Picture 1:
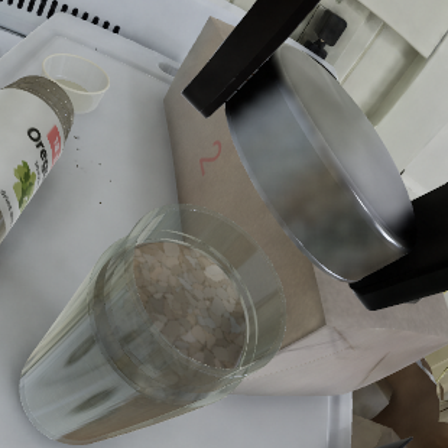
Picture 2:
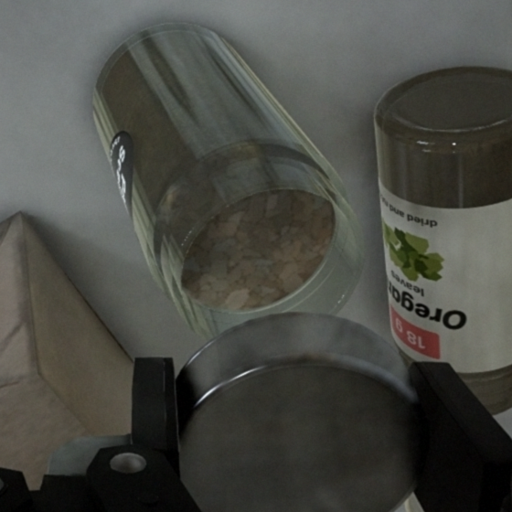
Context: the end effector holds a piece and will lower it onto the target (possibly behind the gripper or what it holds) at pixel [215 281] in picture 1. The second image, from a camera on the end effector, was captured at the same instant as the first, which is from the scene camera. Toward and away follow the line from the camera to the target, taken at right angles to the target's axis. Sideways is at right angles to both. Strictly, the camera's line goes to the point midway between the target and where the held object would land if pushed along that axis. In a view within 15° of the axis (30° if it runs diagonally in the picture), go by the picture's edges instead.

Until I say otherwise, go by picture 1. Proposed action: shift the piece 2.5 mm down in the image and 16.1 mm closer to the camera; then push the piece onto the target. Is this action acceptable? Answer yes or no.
No. Tilt the piece's rear end 10 degrees up in the image and 3 degrees closer to the camera, pivoting on its leading end. Then make that move, and guide it straight on.
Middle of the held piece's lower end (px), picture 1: [306, 174]
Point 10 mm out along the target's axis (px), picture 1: [245, 254]
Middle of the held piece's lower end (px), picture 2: [289, 411]
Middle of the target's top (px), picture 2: [270, 271]
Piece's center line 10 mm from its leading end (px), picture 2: [297, 450]
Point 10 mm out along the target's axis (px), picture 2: [287, 300]
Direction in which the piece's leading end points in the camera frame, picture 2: [-0.02, -0.52, 0.85]
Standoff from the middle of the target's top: 22.1 mm
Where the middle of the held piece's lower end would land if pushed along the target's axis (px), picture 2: [254, 340]
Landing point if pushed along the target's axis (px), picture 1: [243, 239]

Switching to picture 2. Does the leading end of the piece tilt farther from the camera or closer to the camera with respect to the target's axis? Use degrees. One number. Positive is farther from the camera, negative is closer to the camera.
5

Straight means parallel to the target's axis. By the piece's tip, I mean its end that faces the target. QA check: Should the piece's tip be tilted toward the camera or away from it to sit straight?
The tip should be tilted 5° toward the camera.
